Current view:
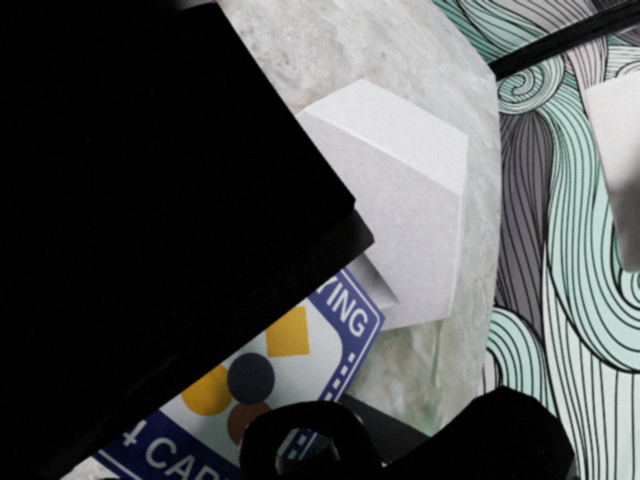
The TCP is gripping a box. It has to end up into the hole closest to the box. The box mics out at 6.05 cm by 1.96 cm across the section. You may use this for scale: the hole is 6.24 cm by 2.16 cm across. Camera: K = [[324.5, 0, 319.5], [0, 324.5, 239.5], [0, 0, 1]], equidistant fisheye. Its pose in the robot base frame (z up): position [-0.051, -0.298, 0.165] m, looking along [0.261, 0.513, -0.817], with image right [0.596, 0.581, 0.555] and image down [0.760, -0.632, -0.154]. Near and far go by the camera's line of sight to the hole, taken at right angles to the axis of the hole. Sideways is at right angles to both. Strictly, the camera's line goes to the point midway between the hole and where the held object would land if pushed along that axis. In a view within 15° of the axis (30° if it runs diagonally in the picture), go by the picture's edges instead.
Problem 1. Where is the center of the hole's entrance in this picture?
[332, 249]
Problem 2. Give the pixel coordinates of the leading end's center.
[321, 263]
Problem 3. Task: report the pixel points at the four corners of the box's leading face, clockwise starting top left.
[253, 205], [283, 184], [387, 318], [349, 322]
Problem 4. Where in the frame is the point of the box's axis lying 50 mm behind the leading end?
[233, 377]
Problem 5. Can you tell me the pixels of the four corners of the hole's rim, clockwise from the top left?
[259, 192], [297, 164], [401, 303], [357, 314]
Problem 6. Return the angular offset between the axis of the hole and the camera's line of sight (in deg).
45°
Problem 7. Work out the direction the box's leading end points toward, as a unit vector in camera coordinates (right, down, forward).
[0.49, -0.60, 0.63]
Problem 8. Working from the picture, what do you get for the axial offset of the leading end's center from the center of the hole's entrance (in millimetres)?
5 mm
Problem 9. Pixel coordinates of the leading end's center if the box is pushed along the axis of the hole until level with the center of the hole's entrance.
[326, 254]
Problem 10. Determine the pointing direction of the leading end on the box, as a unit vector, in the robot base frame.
[0.00, 0.99, -0.15]
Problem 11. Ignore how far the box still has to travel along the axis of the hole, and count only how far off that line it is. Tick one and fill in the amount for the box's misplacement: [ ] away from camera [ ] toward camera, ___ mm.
Away from camera, 4 mm
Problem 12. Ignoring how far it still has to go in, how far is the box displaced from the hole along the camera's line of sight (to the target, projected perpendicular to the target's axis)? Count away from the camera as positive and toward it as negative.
+4 mm
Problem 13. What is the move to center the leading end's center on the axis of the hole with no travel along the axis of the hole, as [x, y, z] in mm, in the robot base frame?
[-1.1, 0.9, 3.5]
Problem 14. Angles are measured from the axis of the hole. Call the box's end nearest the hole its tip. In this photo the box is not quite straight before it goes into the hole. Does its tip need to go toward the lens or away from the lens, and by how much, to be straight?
Away from the lens, 5°
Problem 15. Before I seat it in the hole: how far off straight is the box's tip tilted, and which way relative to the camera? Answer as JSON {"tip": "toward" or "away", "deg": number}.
{"tip": "toward", "deg": 5}
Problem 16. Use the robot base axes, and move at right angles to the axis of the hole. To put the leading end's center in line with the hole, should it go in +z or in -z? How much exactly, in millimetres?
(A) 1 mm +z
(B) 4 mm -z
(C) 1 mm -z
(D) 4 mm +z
D
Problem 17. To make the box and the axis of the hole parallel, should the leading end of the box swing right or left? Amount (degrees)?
left, 3°
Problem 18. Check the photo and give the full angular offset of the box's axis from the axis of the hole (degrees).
6°
